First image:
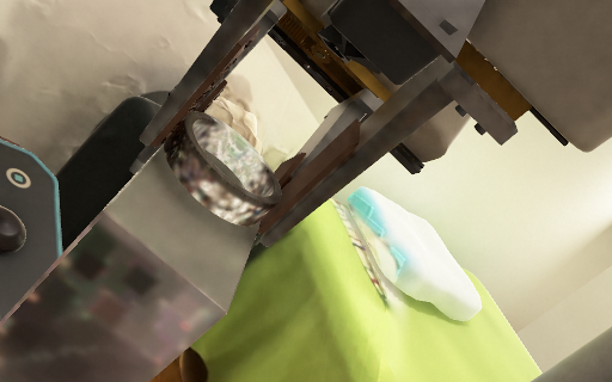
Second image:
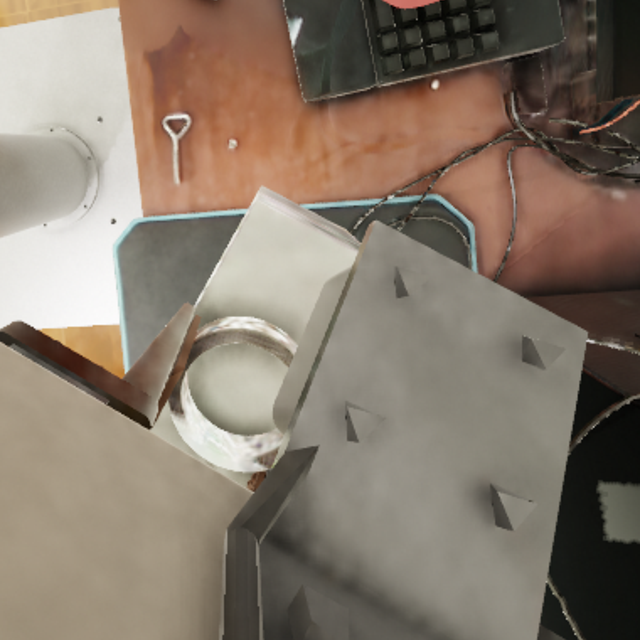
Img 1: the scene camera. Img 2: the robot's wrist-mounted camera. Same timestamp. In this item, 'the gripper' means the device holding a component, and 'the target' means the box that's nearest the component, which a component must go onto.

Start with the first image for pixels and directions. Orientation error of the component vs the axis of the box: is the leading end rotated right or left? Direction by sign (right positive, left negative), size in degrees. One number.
1
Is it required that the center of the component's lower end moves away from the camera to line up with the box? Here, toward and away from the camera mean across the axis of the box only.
no
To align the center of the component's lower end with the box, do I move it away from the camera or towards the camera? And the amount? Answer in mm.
towards, 5.8 mm
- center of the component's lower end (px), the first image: (213, 179)
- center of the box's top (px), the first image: (207, 196)
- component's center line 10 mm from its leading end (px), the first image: (231, 160)
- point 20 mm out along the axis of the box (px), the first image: (245, 158)
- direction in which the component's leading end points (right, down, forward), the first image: [-0.68, 0.66, 0.31]
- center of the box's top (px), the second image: (247, 359)
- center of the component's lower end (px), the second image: (242, 382)
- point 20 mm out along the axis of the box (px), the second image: (242, 389)
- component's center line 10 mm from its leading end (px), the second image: (240, 399)
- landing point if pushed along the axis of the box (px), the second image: (243, 377)
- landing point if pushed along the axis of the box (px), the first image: (207, 186)
